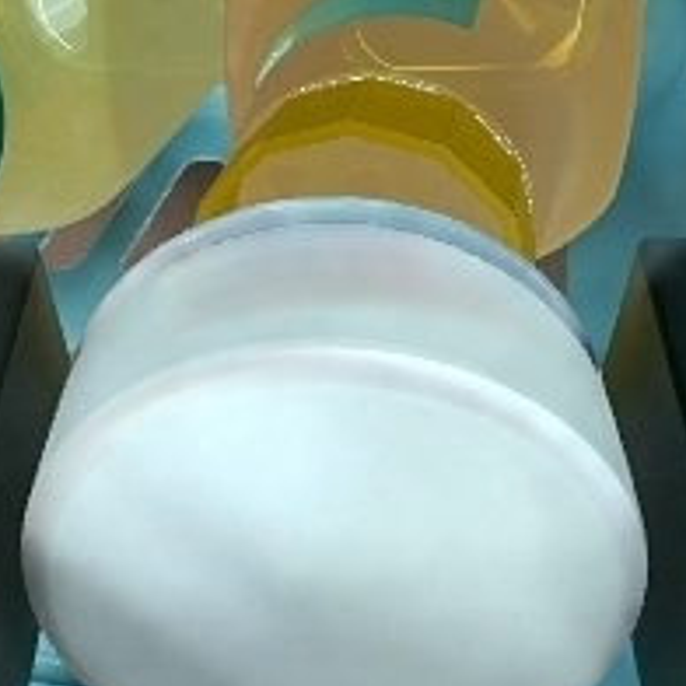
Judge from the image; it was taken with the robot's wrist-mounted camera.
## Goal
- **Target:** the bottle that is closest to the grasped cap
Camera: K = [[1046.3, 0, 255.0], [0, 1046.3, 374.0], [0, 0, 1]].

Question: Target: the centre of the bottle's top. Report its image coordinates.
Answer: (352, 290)

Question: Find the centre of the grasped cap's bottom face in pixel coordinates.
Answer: (330, 432)

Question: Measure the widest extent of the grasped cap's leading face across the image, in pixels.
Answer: 533

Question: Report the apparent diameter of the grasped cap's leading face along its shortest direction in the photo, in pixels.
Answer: 414

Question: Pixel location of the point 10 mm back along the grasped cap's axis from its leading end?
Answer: (328, 528)

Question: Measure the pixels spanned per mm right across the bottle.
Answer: 10.6

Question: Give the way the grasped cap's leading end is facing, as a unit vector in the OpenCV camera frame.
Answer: [0.07, -0.59, 0.80]

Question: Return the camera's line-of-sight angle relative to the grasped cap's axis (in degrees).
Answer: 39

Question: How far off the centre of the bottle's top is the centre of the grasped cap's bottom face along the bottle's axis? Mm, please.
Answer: 25 mm

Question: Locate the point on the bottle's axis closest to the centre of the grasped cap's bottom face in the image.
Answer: (298, 445)

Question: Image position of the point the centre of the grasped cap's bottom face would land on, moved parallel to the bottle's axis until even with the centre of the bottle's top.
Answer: (377, 278)

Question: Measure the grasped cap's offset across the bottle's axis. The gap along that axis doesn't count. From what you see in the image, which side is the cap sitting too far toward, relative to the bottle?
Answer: The right

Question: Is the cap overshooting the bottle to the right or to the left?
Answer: right

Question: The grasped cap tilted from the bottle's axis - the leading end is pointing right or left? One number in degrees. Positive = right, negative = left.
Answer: -10

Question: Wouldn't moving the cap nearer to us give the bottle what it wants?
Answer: No

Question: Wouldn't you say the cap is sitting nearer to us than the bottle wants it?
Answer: Yes
